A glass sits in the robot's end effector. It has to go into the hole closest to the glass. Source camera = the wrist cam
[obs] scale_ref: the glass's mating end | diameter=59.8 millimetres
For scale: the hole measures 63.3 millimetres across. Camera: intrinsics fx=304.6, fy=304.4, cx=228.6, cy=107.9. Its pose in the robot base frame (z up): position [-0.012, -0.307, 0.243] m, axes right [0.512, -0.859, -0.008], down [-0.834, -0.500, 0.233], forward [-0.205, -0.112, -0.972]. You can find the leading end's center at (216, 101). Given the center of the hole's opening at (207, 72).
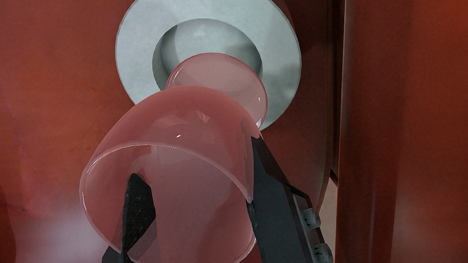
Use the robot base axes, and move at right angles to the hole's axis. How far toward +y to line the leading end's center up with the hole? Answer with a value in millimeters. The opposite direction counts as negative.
+11.9

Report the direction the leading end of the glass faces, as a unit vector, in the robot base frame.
[0.29, 0.00, -0.96]

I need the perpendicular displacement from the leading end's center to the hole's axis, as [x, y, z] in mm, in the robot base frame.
[9.5, 11.9, 5.4]

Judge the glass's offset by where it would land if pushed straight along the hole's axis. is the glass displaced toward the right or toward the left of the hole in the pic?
toward the right

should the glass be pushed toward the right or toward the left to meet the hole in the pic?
toward the left

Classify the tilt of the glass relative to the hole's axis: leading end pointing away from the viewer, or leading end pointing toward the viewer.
away

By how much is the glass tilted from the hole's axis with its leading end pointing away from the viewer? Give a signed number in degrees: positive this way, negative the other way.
+6

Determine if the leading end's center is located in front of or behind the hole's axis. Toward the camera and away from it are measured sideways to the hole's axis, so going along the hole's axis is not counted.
behind

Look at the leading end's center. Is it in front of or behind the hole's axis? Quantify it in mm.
behind, 13.7 mm

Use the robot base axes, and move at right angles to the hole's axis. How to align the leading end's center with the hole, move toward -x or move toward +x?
+x
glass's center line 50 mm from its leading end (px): (194, 151)
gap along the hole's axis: 5.8 mm
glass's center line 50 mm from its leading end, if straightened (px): (204, 163)
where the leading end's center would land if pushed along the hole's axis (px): (217, 95)
